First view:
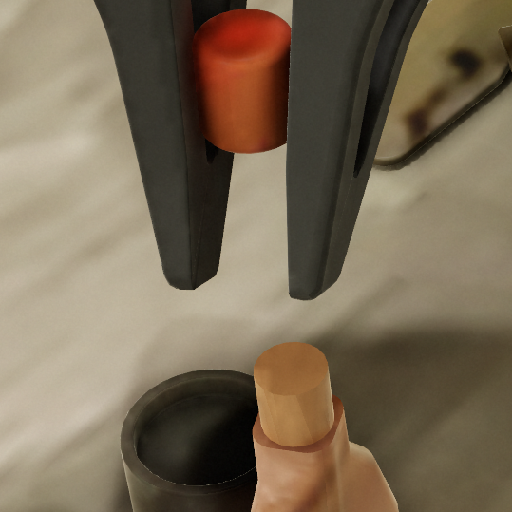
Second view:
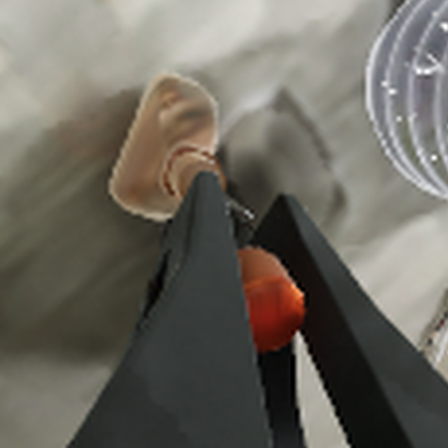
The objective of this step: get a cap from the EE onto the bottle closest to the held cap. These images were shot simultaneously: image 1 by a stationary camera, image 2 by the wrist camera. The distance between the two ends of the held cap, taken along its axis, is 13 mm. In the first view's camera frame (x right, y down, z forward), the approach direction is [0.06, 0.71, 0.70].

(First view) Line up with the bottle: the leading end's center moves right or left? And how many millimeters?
Right, 0.5 mm

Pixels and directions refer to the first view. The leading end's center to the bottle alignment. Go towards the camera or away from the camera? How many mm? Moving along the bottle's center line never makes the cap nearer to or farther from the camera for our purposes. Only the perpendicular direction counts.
Towards, 9.5 mm

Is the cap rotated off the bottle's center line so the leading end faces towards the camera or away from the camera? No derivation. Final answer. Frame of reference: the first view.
Towards

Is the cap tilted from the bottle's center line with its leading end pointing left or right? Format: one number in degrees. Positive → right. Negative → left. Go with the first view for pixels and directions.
-1
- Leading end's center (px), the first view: (252, 126)
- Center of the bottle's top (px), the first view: (290, 368)
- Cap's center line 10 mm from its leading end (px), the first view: (245, 57)
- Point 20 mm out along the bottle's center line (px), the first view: (274, 252)
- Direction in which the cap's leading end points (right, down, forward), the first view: [0.04, 0.76, 0.65]
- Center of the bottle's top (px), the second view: (201, 184)
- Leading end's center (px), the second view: (245, 282)
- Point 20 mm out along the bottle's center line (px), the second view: (225, 207)
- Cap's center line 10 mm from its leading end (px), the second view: (261, 308)
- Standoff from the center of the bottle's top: 32.0 mm
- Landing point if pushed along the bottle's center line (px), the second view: (202, 231)
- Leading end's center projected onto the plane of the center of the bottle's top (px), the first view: (279, 316)

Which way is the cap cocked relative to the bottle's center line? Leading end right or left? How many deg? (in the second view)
Right, 1°

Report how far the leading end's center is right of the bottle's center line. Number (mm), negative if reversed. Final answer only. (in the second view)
0.3

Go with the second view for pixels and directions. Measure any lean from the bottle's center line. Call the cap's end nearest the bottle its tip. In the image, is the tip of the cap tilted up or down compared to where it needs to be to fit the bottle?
up

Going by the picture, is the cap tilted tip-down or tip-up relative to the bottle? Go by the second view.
tip-up
